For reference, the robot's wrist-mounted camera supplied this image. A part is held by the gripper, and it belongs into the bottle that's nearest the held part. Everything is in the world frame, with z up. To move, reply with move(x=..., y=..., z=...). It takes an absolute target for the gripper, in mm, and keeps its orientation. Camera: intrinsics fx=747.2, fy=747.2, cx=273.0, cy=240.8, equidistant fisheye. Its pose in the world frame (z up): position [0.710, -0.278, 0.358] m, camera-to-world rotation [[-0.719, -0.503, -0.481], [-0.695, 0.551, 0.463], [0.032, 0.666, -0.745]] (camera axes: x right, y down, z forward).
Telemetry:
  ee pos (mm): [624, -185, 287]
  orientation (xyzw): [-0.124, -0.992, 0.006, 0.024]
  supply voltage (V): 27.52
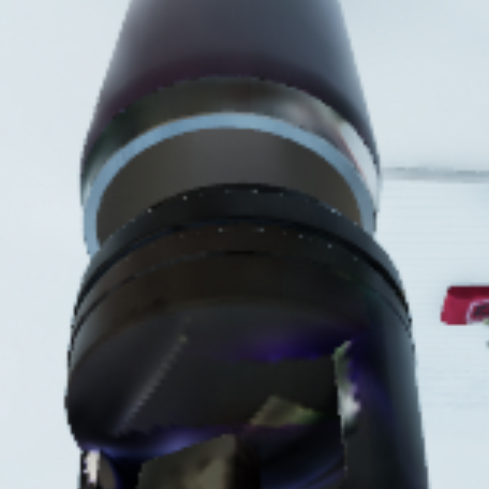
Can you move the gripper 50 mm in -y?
move(x=624, y=-235, z=287)
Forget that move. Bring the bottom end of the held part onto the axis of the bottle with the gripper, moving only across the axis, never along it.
move(x=627, y=-183, z=287)
